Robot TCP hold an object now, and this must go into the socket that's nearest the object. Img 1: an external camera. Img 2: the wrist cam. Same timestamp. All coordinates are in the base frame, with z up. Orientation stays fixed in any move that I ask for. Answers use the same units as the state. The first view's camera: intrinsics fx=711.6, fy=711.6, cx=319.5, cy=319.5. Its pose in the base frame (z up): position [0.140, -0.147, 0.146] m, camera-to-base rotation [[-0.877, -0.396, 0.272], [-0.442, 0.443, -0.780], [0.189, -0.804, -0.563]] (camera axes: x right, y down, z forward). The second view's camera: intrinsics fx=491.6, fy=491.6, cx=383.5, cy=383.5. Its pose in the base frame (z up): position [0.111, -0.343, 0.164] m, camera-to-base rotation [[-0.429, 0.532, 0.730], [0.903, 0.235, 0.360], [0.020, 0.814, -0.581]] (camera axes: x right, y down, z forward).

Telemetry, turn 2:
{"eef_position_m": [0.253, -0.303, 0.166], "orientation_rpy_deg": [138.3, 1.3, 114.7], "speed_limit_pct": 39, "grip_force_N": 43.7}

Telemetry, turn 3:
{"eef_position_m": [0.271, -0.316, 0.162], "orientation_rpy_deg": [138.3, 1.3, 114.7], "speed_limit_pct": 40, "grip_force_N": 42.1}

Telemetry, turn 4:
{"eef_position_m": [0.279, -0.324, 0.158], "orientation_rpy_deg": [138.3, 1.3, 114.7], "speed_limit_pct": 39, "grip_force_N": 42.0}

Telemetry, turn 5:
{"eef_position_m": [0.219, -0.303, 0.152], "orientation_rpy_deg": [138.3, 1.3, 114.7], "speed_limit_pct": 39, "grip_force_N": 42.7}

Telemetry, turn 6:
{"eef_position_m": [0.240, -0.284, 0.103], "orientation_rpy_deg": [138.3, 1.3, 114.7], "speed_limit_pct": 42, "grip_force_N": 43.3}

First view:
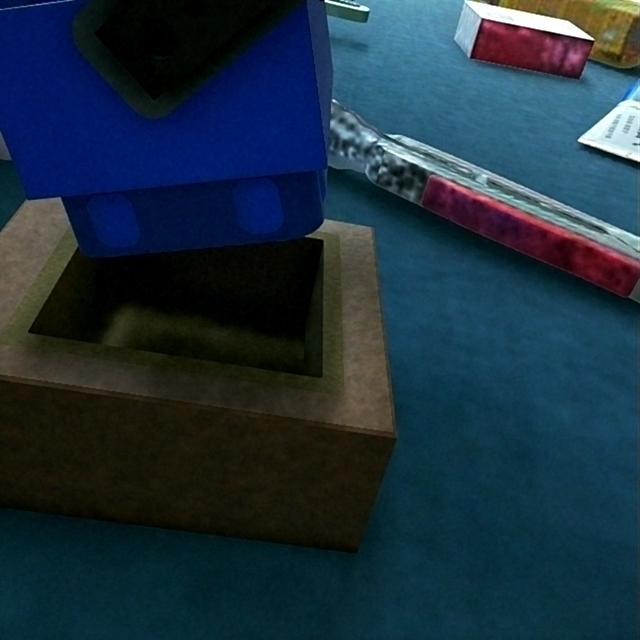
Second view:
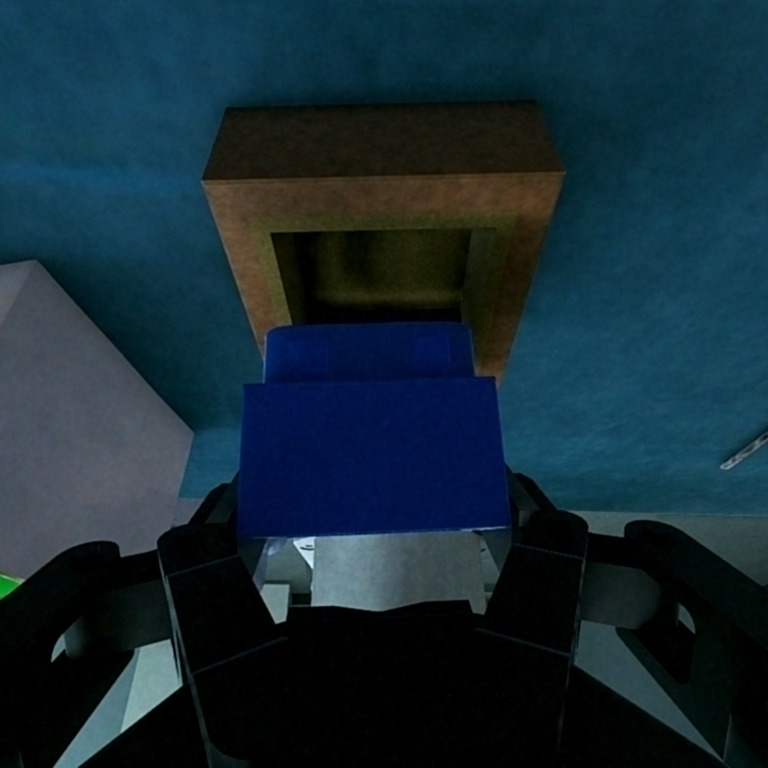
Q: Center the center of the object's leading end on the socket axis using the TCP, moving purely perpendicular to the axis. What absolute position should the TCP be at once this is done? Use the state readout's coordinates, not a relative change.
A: [0.238, -0.279, 0.103]
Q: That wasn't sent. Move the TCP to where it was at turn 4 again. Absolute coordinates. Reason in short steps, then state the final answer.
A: Now at [0.240, -0.284, 0.103]
Move by [0.039, -0.040, 0.055]
x: 0.240 + 0.039 = 0.279
y: -0.284 - 0.040 = -0.324
z: 0.103 + 0.055 = 0.158
So: [0.279, -0.324, 0.158]
